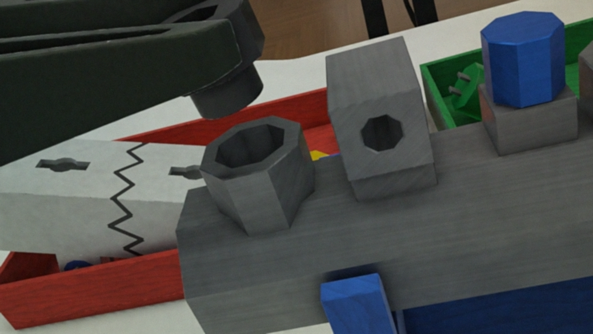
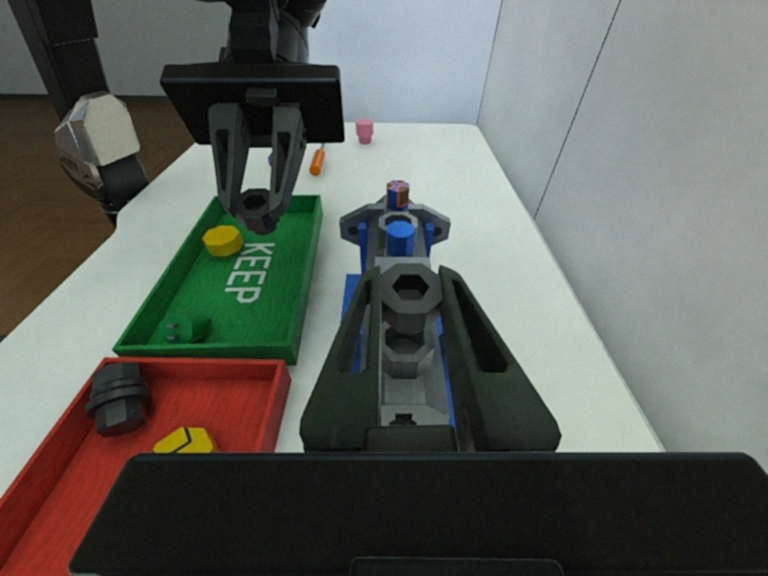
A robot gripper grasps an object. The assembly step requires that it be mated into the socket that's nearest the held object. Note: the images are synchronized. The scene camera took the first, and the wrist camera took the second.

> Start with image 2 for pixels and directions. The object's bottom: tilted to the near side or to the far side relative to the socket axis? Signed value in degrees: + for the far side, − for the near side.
5
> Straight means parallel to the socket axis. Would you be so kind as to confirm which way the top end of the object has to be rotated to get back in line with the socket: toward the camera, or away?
Away
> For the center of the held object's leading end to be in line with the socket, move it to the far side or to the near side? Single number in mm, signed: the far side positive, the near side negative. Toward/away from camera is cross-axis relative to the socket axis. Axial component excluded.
0
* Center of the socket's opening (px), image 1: [250, 145]
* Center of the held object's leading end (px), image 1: [231, 99]
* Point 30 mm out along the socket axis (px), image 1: [206, 35]
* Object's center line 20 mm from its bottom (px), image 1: [192, 24]
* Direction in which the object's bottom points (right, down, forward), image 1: [0.37, 0.78, 0.51]
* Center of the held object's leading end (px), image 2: [407, 318]
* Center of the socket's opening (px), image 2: [404, 337]
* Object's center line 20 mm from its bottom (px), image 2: [410, 288]
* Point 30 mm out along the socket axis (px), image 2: [408, 291]
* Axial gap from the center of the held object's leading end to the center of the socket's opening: 14 mm
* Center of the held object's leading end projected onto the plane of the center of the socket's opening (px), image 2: [405, 337]
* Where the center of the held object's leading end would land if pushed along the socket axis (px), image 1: [250, 146]
